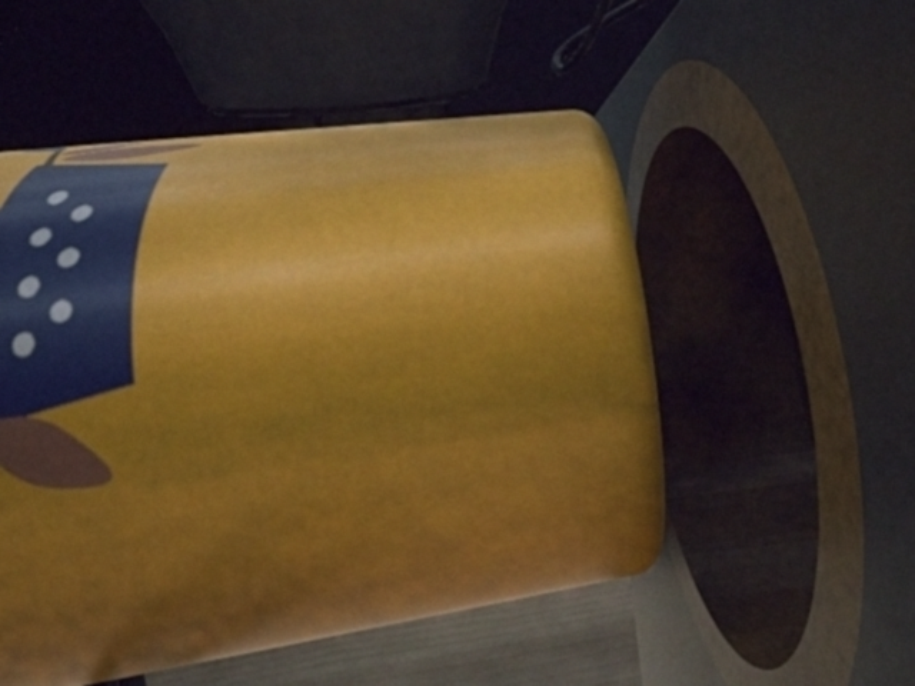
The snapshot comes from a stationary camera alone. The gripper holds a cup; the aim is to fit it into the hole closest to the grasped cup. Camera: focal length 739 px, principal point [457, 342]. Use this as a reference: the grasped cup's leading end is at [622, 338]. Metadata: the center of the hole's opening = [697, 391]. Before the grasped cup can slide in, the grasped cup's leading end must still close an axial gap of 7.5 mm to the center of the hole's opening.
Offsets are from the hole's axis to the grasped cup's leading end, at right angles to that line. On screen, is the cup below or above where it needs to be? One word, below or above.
above
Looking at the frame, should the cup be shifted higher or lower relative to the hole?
Lower
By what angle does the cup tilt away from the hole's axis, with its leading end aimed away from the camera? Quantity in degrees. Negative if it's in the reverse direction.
-5.2
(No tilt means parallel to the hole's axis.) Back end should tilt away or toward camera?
toward
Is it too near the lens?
No
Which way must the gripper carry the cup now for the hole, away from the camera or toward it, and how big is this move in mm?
Toward the camera, 4.1 mm.
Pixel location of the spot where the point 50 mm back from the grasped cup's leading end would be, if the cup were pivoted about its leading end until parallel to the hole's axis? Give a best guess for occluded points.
[250, 385]
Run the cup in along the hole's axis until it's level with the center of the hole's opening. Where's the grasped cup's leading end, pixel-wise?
[679, 331]
